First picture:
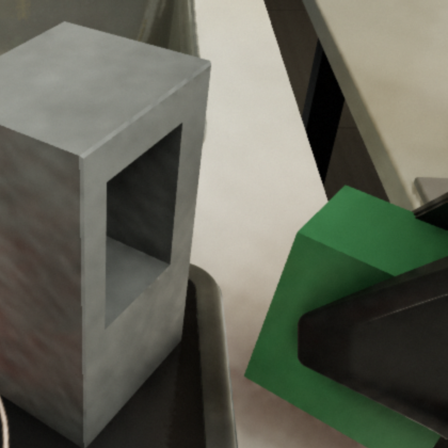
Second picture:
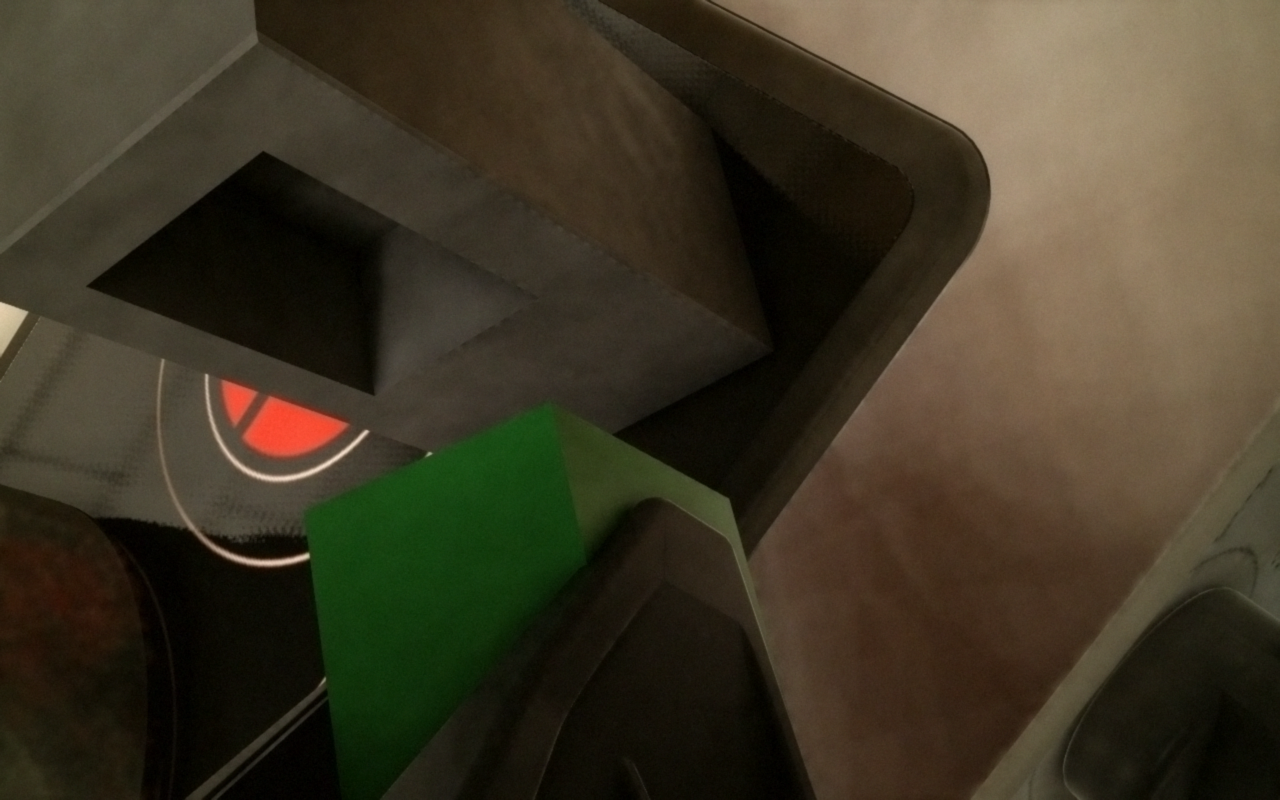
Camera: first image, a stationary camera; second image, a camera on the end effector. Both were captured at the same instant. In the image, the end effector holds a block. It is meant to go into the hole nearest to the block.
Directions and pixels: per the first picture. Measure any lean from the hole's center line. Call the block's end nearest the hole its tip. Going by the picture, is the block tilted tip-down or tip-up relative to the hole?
tip-up
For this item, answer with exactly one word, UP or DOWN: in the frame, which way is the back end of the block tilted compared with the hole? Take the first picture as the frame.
DOWN
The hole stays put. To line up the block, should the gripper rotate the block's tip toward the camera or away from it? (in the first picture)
Rotate the tip 2° away from the camera.
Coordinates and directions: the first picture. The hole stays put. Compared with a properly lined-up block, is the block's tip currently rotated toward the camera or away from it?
The tip is rotated 2° toward the camera.
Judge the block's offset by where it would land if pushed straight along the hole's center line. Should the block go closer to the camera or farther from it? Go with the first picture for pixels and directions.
Closer
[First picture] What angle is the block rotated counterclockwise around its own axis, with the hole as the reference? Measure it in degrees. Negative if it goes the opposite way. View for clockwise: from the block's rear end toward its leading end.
-8
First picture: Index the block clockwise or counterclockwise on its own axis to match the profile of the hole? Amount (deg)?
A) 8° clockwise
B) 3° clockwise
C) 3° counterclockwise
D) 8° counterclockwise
D
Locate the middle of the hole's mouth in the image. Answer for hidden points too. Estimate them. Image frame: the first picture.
[142, 228]
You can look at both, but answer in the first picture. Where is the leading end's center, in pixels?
[293, 281]
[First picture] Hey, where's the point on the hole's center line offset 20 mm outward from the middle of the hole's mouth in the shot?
[226, 265]
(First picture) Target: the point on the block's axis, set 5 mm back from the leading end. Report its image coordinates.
[315, 292]
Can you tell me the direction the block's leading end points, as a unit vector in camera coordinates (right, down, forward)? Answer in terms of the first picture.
[-0.77, -0.42, 0.48]
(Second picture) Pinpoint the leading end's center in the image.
[536, 504]
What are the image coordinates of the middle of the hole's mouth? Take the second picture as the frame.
[327, 292]
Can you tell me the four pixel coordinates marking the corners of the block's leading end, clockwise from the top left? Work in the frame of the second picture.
[303, 511], [550, 401], [729, 498], [526, 577]
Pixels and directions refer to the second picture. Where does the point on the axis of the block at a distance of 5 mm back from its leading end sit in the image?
[546, 551]
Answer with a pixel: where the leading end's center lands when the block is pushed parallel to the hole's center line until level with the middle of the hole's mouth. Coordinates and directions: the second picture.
[495, 262]
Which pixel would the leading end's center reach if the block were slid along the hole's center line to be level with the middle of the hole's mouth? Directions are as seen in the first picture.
[176, 232]
